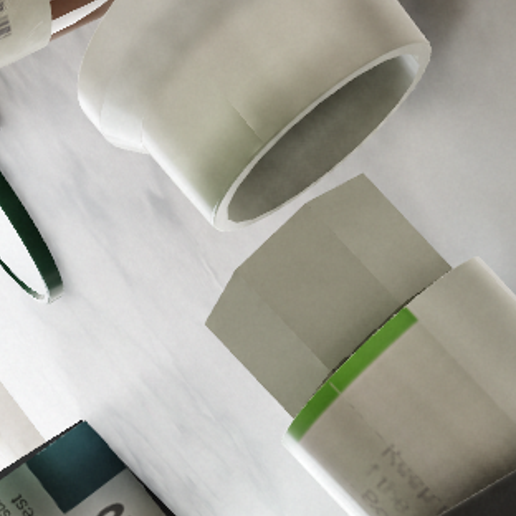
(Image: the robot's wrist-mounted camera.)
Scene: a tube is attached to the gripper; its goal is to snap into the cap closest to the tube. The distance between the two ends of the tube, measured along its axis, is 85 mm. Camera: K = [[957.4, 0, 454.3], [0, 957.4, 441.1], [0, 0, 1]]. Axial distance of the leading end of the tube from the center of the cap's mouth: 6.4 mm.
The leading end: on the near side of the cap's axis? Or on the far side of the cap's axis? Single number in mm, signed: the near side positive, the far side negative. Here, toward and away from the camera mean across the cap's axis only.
-2.1
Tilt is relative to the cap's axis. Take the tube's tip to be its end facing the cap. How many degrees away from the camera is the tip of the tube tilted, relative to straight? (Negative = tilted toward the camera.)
5°
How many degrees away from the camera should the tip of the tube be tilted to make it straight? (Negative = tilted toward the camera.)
-5°
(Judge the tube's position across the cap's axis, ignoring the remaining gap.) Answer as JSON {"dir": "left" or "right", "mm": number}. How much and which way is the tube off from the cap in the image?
{"dir": "left", "mm": 10.2}
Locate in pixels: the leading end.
(291, 255)
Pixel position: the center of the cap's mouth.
(324, 141)
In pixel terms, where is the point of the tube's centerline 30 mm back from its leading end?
(484, 461)
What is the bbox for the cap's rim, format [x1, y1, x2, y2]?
[226, 54, 419, 221]
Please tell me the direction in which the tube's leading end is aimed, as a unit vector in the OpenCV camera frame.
[-0.68, -0.73, -0.01]
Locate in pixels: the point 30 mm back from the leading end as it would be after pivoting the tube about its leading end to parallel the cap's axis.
(469, 472)
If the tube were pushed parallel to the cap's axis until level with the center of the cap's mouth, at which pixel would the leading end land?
(252, 208)
